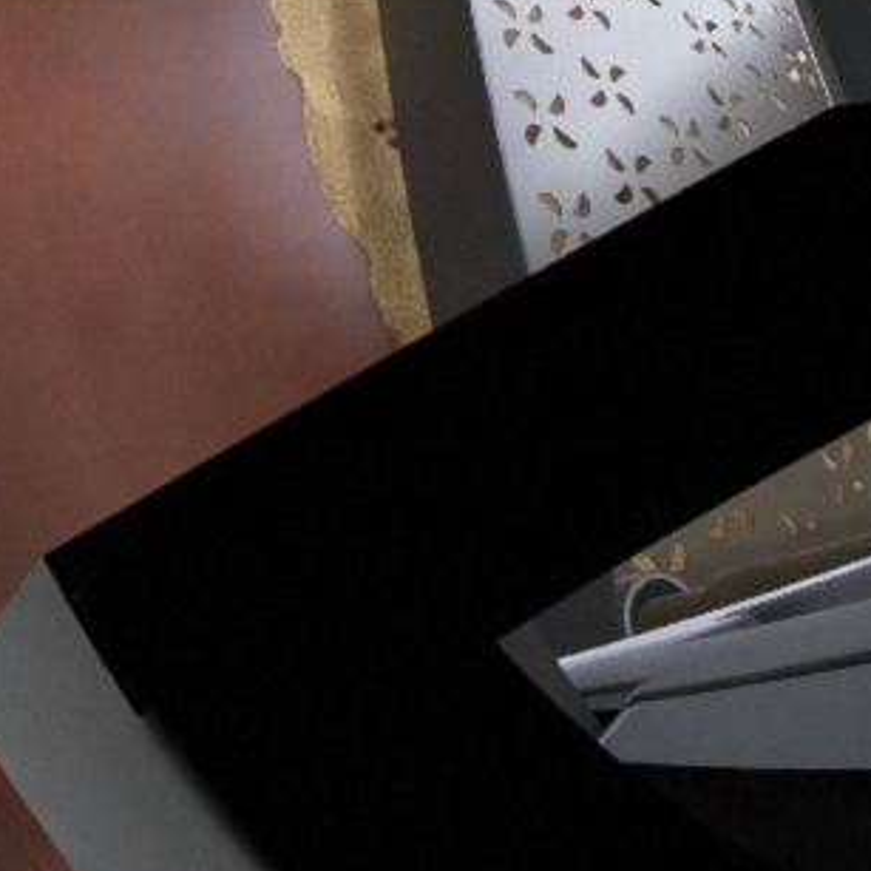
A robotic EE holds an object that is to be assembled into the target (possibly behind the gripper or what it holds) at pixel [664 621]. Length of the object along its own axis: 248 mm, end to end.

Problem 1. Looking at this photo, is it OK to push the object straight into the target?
No. Shift the object 0.28 cm toward the top of the picture and 0.22 cm away from the viewer. Then guide it straight in.
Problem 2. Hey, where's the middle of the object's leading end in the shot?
(663, 638)
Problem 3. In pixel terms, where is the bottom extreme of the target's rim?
(673, 661)
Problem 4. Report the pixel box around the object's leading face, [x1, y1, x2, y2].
[631, 598, 693, 678]
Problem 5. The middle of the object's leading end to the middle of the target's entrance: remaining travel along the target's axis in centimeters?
0.13 cm
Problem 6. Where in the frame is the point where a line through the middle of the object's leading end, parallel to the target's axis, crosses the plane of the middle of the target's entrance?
(657, 639)
